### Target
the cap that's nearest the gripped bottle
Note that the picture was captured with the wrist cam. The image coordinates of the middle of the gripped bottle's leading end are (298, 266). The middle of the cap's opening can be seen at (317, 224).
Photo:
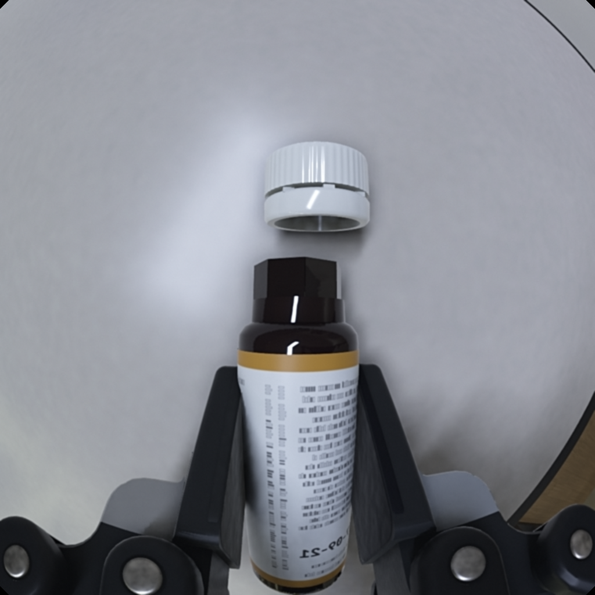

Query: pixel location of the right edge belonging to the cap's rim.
(359, 224)
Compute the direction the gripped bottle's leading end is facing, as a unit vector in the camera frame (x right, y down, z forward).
[0.00, -1.00, 0.10]
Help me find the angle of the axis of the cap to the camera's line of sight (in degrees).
80
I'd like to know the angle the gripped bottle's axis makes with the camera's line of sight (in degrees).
78
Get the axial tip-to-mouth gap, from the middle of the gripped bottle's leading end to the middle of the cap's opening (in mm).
9
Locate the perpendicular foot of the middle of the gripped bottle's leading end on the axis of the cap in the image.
(317, 267)
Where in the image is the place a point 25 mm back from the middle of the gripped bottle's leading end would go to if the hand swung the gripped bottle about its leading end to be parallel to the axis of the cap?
(298, 383)
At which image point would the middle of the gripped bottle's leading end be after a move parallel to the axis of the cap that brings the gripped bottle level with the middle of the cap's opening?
(298, 221)
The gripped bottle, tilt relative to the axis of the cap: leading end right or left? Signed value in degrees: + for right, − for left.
0
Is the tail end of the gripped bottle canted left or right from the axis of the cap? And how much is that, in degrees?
0 degrees
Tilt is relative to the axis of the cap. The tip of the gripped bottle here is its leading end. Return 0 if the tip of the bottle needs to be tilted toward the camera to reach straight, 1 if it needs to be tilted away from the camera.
0
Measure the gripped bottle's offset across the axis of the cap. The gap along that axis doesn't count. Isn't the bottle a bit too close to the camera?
Yes
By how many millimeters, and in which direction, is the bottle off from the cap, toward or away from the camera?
3 mm toward the camera
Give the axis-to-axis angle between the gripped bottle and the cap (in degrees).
10
